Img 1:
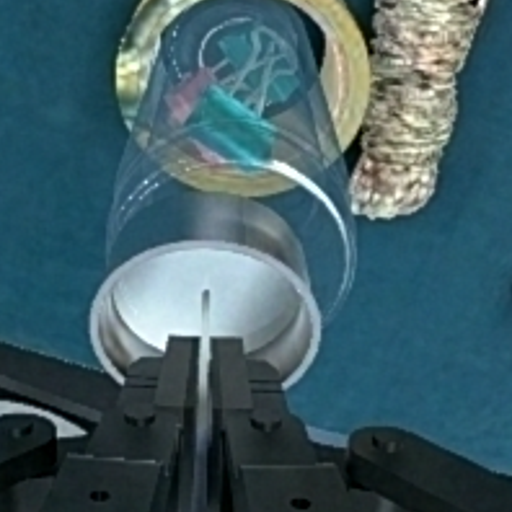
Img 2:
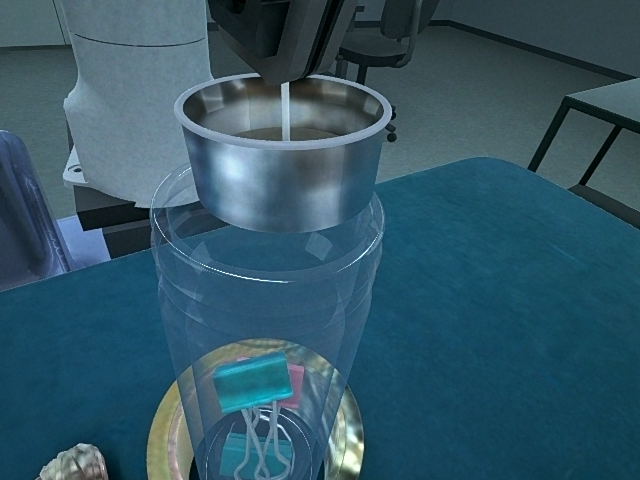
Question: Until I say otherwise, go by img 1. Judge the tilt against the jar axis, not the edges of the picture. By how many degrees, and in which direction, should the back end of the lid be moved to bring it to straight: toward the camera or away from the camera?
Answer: 5°, toward the camera
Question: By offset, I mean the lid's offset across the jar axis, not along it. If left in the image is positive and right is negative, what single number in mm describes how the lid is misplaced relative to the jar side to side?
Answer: +6 mm
